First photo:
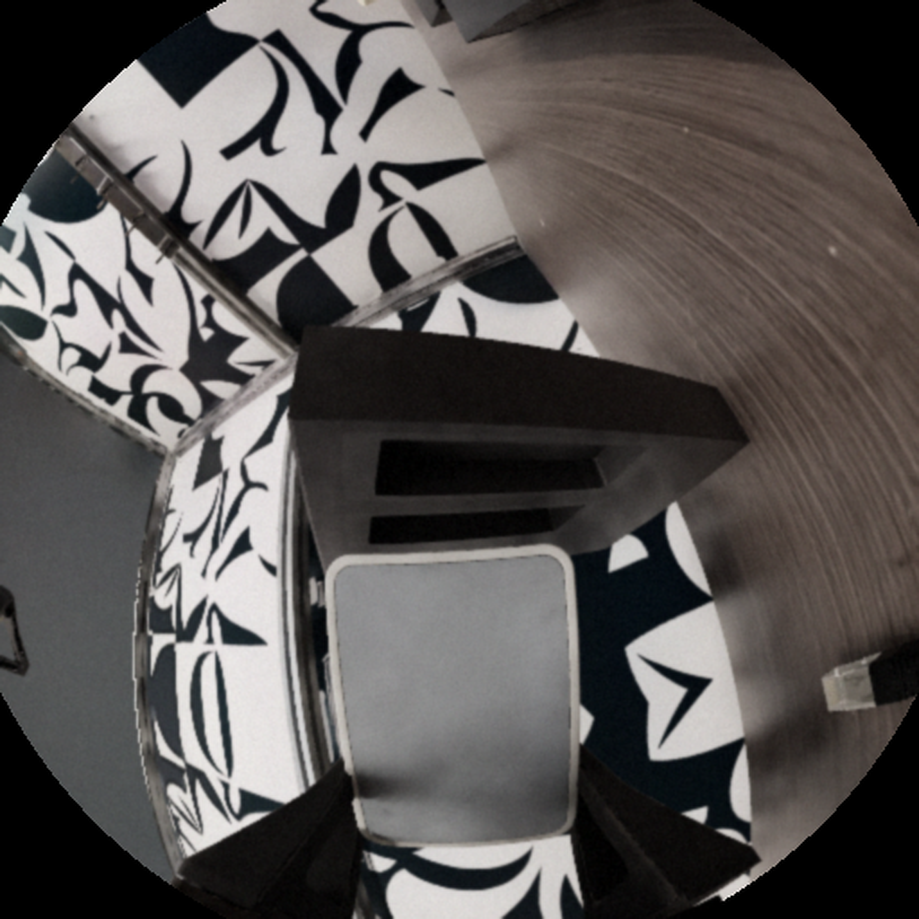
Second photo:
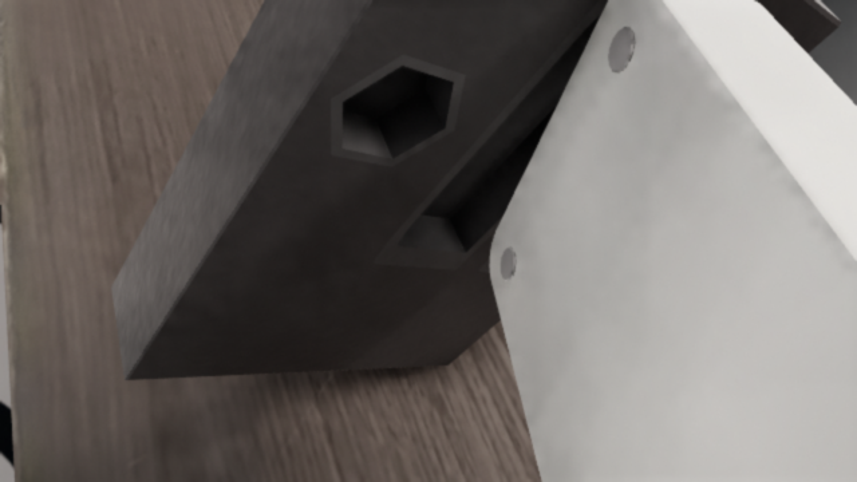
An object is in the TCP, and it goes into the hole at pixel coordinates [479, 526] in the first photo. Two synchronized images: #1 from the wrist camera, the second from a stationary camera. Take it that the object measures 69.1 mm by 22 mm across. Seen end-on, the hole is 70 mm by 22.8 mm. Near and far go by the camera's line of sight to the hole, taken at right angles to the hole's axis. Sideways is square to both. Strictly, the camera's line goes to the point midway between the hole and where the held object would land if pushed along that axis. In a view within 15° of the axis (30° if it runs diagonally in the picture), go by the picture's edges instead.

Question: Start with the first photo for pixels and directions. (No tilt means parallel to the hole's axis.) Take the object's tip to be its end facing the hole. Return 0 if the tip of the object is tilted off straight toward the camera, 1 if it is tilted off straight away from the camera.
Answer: 0
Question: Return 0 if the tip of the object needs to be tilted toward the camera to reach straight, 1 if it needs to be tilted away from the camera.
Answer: 1
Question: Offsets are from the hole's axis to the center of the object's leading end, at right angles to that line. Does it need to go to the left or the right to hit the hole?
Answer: right
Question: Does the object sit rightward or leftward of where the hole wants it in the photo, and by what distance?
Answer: Leftward, 11.1 mm
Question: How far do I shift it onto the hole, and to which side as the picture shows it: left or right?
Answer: 11.1 mm to the right
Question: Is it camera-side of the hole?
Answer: Yes.
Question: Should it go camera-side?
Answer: No.
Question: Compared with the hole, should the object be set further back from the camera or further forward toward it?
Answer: Further back
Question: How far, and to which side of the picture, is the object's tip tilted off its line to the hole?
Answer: 7° to the right
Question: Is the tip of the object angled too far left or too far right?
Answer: Too far right
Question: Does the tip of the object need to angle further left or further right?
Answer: Further left
